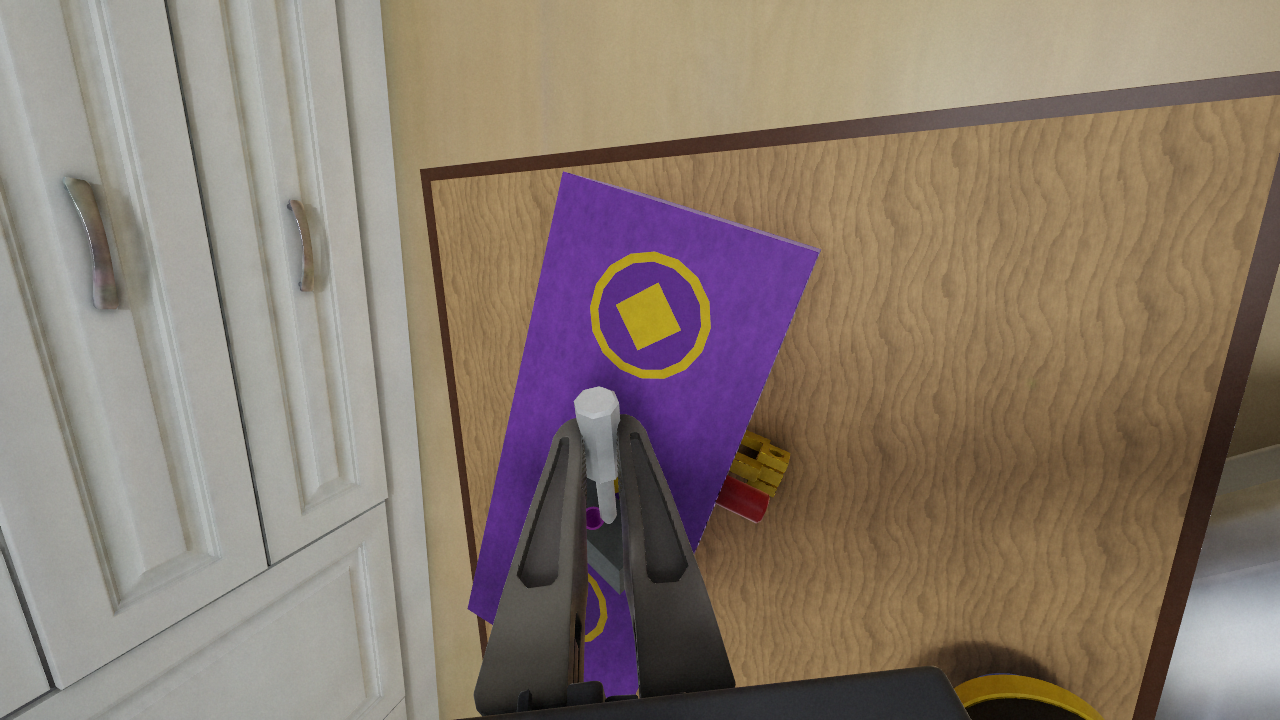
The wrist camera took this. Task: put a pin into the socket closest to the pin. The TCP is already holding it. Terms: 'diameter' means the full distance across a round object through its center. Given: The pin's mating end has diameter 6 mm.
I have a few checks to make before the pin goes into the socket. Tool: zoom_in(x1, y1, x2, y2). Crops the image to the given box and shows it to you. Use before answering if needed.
zoom_in(550, 440, 680, 570)
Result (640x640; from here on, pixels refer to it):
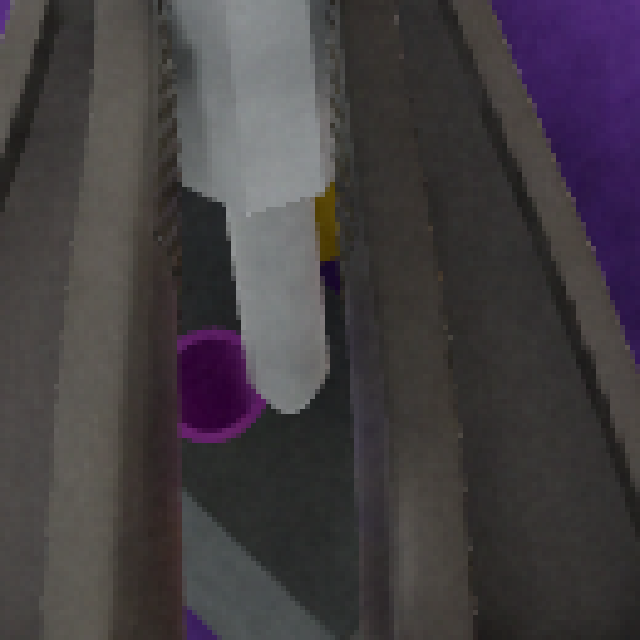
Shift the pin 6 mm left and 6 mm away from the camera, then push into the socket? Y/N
No. Tilt the pin's back end 11.6 deg toward the camera, pivoting on its leading end. Then make that move, and slide it straight in.
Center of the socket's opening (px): [211, 384]
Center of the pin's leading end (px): [290, 395]
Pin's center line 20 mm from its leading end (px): [274, 239]
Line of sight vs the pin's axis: 31.2 deg
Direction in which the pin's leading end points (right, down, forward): [0.02, 0.76, 0.65]
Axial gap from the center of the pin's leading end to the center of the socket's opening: 13 mm
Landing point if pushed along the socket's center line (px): [294, 453]
